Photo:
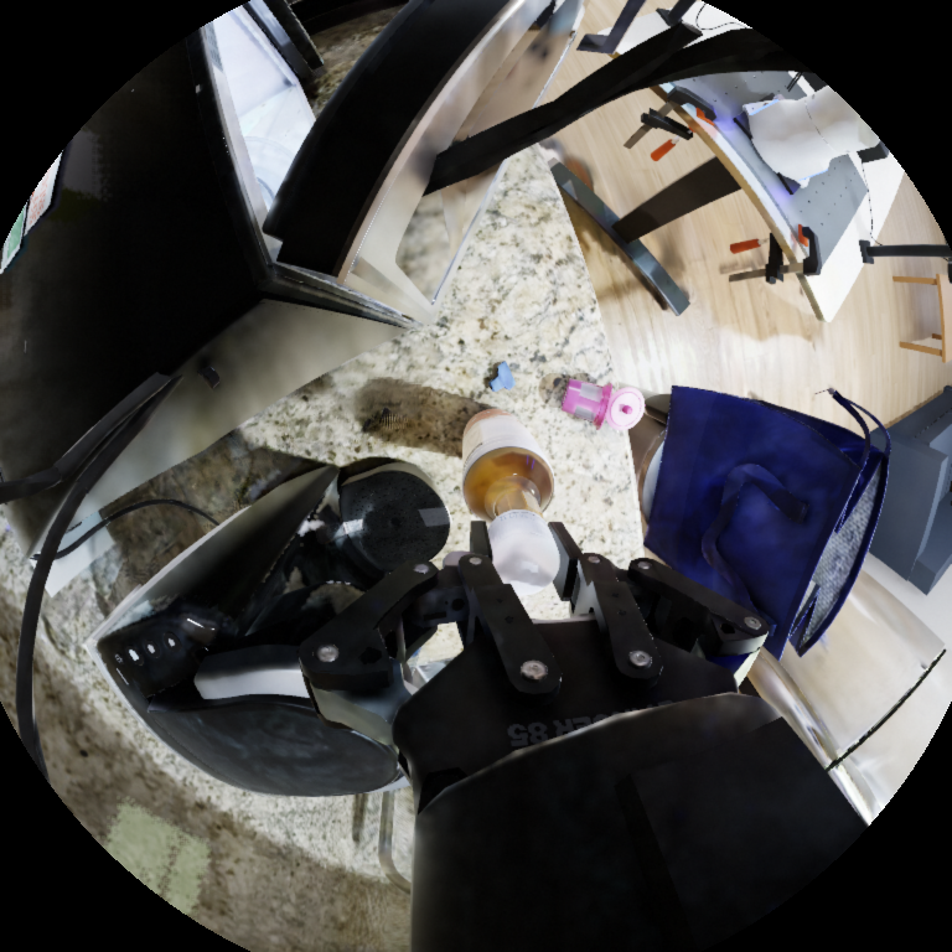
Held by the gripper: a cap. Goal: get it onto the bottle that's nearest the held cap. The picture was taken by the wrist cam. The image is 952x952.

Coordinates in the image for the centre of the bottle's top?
(523, 526)
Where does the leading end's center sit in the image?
(518, 540)
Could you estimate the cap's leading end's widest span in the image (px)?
66
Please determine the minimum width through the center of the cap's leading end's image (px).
59
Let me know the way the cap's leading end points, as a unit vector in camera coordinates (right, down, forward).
[0.02, -0.26, 0.96]
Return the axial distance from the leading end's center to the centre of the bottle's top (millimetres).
34.9
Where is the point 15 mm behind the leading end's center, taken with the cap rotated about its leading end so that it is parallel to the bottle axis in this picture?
(522, 558)
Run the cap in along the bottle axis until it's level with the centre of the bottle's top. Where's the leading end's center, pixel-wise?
(509, 507)
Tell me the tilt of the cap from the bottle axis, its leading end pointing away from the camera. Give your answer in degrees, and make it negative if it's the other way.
+6
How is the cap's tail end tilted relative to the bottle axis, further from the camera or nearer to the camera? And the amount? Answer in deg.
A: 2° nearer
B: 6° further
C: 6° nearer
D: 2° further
C
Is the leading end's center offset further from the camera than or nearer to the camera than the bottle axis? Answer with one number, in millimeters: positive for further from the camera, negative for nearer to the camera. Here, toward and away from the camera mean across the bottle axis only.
-13.9
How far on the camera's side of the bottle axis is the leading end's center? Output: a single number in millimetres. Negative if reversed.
+13.9
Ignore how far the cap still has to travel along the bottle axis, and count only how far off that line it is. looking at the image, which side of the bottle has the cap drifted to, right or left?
left
